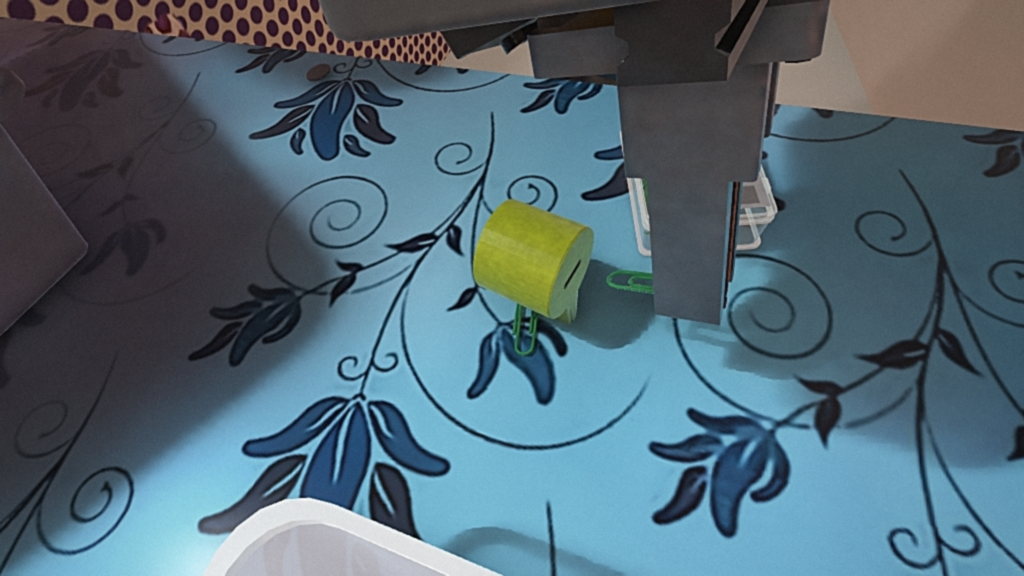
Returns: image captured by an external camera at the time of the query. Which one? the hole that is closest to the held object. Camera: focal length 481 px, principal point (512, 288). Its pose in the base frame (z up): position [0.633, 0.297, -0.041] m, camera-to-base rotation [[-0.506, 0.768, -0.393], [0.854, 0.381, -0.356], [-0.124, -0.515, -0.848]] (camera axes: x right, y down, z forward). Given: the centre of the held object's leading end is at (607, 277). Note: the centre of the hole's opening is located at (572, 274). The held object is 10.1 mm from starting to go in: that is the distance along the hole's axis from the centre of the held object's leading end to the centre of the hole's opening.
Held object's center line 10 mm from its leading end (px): (641, 281)
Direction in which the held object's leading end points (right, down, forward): [-0.82, -0.14, 0.56]
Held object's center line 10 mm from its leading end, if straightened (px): (640, 290)
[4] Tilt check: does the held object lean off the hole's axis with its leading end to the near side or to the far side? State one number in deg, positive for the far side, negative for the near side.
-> 12.7
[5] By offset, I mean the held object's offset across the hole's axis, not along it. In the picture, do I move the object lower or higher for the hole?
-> Move it lower in the picture.
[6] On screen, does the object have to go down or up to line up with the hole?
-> Down
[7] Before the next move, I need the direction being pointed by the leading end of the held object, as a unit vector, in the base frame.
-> [0.09, -0.95, -0.30]
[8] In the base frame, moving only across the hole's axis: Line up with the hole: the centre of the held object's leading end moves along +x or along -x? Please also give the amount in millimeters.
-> +x, 2 mm
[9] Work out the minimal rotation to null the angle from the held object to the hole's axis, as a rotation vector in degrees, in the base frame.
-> [-18, 0, -5]
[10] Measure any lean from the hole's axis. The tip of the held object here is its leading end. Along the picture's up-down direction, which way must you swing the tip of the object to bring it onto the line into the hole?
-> Upward
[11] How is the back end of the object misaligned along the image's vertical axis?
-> Tilted up
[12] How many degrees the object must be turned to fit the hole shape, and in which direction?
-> 17.2° counterclockwise
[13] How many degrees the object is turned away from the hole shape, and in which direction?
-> 17.2° clockwise
